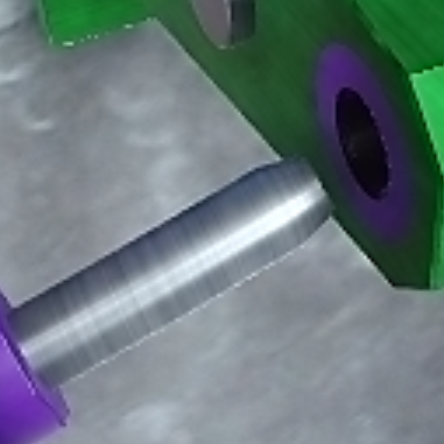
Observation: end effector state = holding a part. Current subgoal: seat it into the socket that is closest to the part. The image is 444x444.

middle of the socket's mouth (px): (362, 143)
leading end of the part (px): (318, 183)
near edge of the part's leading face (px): (324, 182)
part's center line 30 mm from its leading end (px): (19, 357)
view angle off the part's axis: 81.6°
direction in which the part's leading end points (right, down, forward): [0.86, -0.50, 0.02]
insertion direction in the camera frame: [0.95, -0.29, 0.13]
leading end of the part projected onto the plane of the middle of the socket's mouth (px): (360, 168)

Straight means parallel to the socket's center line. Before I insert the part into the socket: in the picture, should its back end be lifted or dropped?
Lifted

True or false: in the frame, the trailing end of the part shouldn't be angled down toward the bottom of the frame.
True

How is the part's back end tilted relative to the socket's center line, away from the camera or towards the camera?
away

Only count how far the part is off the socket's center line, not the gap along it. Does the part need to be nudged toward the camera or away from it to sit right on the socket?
Toward it

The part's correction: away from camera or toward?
Toward the camera.
